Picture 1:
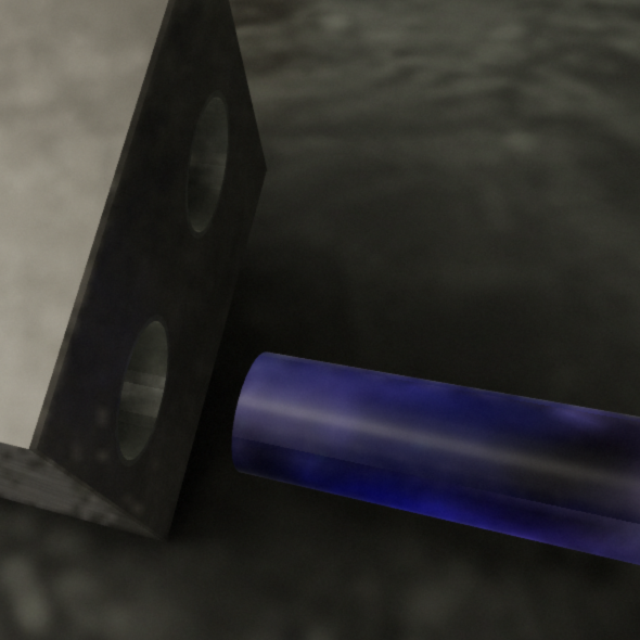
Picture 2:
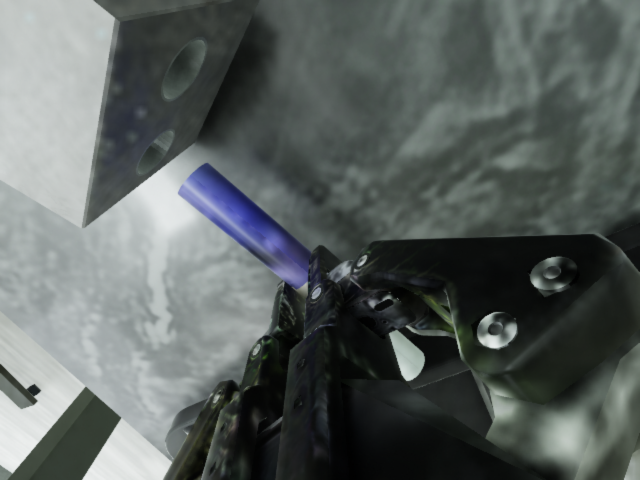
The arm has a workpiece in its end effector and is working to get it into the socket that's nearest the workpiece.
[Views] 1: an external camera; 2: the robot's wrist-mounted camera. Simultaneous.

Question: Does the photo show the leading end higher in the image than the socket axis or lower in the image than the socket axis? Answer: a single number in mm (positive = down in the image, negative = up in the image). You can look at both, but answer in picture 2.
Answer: -0.1

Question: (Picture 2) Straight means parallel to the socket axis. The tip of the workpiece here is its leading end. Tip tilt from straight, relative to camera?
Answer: 4° away from the camera.

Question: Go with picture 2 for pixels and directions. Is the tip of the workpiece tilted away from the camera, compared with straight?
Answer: Yes

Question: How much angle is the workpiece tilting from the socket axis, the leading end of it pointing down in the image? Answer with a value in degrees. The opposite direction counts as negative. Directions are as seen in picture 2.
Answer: -4
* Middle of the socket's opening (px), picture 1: x=144, y=390
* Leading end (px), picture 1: x=251, y=411
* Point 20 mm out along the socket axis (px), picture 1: x=276, y=419
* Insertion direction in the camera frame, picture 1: [-0.92, -0.19, 0.35]
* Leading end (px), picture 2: x=192, y=178
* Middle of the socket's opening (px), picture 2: x=156, y=152
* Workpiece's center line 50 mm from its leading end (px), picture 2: x=286, y=254
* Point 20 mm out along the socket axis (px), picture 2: x=200, y=184
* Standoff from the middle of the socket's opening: 16.3 mm
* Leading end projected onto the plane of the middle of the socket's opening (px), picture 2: x=156, y=152
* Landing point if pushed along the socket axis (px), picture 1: x=144, y=389

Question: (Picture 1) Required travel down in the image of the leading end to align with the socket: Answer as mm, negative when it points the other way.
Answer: 0.3
